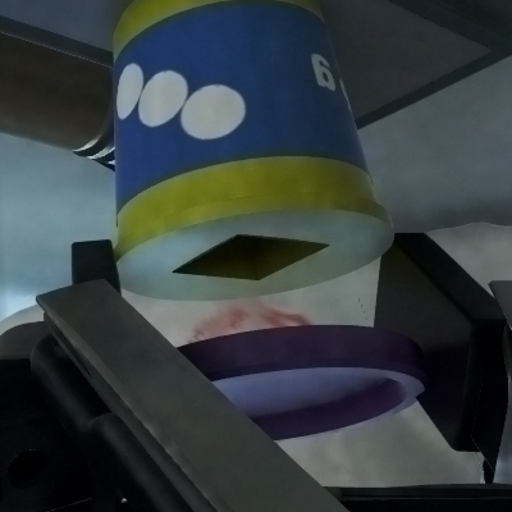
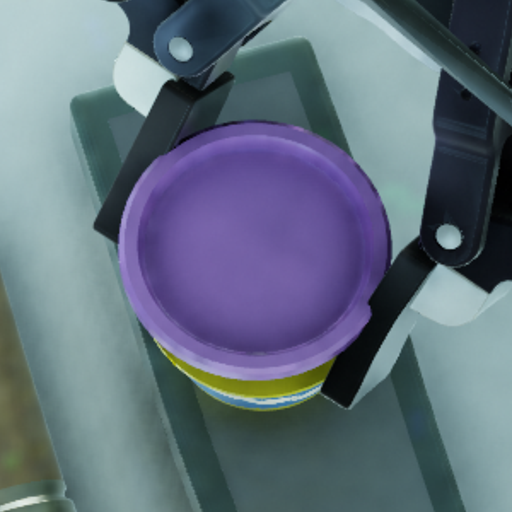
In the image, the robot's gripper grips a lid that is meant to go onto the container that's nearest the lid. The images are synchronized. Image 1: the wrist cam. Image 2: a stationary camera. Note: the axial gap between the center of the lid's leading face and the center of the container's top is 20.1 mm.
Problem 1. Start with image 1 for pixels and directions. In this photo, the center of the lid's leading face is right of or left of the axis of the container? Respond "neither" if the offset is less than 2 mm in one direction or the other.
neither
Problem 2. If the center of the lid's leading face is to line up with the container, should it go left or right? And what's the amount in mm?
right, 1 mm
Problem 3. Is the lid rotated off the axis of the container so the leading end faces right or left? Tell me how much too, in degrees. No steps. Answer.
left, 1°
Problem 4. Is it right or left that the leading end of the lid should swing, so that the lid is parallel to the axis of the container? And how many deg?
right, 1°
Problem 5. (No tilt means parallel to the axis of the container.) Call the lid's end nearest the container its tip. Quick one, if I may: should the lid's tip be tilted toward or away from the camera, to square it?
Toward
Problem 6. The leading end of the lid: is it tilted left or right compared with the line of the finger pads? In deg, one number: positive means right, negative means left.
-2
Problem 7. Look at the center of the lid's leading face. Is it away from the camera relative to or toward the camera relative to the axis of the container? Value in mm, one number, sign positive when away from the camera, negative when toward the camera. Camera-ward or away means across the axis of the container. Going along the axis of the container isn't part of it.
1
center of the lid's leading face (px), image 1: [259, 377]
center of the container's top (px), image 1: [249, 261]
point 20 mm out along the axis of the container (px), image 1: [266, 375]
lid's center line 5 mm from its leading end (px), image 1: [264, 406]
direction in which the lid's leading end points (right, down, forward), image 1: [-0.07, -0.91, 0.41]
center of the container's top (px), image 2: [261, 277]
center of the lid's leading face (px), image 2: [254, 253]
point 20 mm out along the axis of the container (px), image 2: [261, 253]
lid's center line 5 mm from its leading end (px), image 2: [255, 245]
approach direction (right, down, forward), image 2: [-0.02, 0.24, 0.97]
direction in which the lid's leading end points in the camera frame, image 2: [-0.07, 0.31, 0.95]
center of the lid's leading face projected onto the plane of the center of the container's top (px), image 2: [254, 278]
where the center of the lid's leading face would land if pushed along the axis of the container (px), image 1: [243, 263]
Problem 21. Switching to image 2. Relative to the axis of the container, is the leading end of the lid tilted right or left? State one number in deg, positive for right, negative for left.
-3
